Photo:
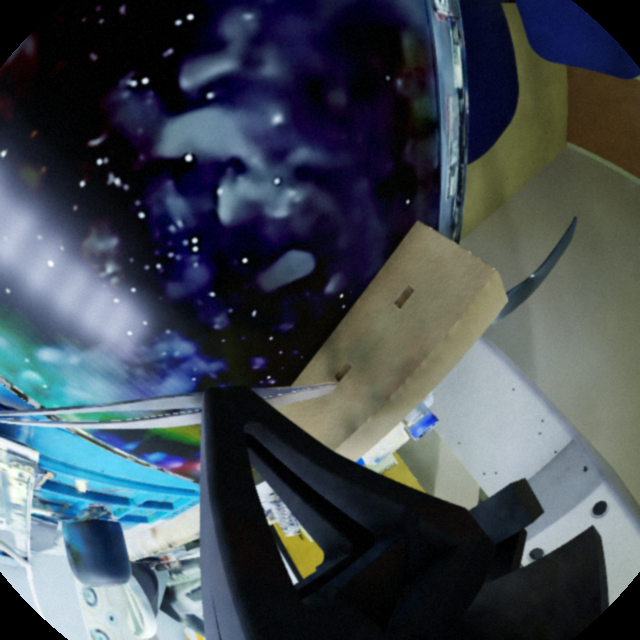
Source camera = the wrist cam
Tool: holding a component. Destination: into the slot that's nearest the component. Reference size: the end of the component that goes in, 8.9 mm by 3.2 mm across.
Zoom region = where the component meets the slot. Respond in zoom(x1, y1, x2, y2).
zoom(260, 320, 370, 430)
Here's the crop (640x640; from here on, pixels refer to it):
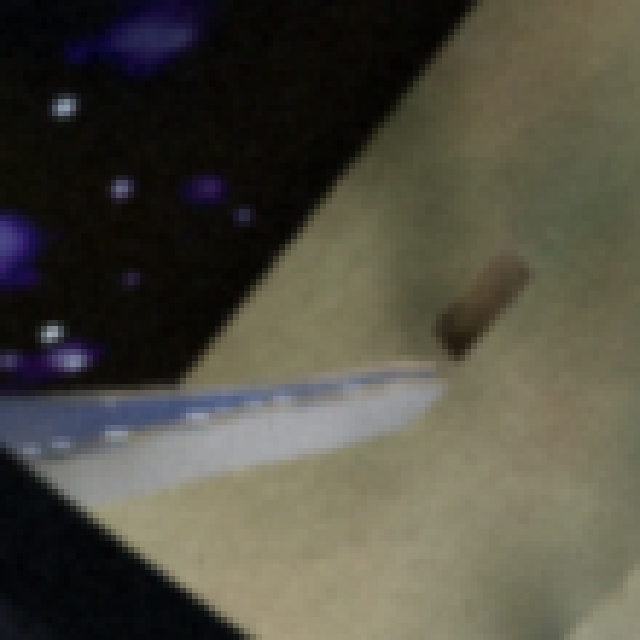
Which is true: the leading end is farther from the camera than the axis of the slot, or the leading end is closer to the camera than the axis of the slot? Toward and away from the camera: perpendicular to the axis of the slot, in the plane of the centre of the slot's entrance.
Farther
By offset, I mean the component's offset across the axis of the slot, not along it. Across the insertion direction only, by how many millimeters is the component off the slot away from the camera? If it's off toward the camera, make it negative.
+3.1 mm
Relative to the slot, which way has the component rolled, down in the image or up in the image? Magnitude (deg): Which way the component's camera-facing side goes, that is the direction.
8 degrees down
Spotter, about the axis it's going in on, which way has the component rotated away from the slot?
Clockwise
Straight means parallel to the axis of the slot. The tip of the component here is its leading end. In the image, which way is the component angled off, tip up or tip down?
Tip up
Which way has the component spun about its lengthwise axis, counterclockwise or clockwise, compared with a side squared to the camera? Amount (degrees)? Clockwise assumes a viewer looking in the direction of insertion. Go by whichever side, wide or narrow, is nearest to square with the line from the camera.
25 degrees counterclockwise
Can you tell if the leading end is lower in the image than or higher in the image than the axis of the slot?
Lower
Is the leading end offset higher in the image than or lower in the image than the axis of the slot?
Lower
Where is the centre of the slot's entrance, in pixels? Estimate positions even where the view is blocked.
[481, 303]
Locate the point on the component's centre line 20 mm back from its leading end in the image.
[223, 431]
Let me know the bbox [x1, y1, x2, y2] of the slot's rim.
[431, 239, 534, 365]
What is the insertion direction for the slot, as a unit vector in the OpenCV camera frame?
[0.68, 0.21, 0.71]
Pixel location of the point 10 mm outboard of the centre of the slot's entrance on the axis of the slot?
[393, 292]
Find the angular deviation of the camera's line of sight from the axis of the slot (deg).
38
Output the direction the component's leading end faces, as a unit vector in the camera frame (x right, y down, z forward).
[0.67, 0.06, 0.74]
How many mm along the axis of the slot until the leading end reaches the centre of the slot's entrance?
2.5 mm
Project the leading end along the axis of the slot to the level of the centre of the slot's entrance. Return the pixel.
[440, 396]
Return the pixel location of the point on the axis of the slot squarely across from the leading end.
[460, 300]
